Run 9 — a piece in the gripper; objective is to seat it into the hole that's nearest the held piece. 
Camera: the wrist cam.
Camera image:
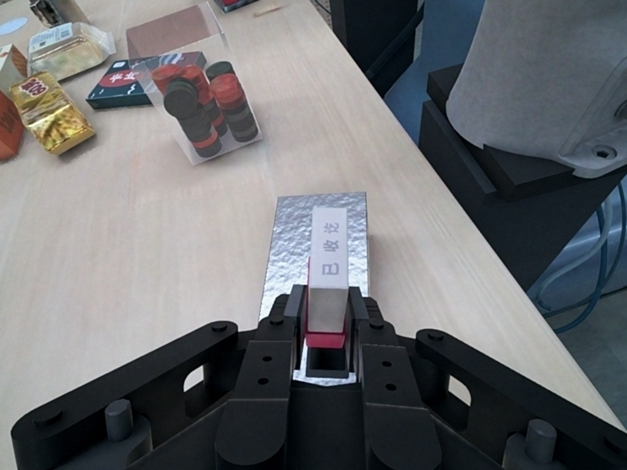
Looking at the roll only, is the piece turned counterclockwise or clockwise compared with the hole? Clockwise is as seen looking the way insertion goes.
counterclockwise
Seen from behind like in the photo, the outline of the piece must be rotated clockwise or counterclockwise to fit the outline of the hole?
clockwise
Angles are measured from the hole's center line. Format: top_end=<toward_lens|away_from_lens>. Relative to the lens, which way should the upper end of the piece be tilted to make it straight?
top_end=away_from_lens
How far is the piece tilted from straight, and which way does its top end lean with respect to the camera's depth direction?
5 degrees, top end toward the camera
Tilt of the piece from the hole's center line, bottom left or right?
left
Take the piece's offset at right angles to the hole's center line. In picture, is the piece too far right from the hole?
Yes
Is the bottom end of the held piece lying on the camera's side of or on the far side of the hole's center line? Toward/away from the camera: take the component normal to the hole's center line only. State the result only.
far side
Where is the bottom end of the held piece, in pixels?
(324, 309)
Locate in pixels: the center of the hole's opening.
(328, 332)
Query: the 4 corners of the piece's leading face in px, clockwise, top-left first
(309, 275), (341, 276), (342, 348), (305, 346)
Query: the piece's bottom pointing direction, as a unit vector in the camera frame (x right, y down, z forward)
[0.00, 0.54, 0.84]
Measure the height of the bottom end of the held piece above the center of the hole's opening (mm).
21.7 mm
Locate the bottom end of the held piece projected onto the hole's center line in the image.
(323, 319)
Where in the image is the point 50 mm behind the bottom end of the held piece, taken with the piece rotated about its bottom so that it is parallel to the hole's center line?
(306, 262)
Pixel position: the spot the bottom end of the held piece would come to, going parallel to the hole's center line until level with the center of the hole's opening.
(330, 323)
